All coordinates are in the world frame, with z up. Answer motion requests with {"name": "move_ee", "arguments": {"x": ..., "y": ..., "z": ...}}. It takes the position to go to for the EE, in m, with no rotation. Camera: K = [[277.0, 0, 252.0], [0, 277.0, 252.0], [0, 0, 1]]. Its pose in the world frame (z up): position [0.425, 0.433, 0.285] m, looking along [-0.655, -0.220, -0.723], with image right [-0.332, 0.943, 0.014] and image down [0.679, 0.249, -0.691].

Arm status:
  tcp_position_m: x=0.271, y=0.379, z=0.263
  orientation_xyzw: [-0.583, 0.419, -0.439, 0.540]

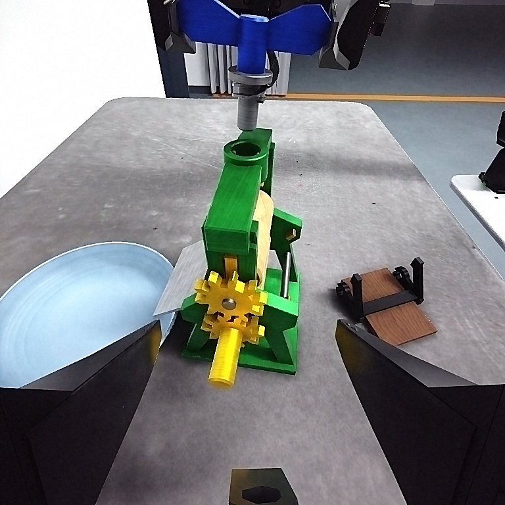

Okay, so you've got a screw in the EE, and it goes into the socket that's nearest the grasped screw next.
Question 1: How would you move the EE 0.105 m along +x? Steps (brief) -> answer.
Now at x=0.271, y=0.379, z=0.263
Move by x=0.105, y=0.000, z=0.000
x: 0.271 + 0.105 = 0.376
y: 0.379 + 0.000 = 0.379
z: 0.263 + 0.000 = 0.263
Answer: {"name": "move_ee", "arguments": {"x": 0.376, "y": 0.379, "z": 0.263}}
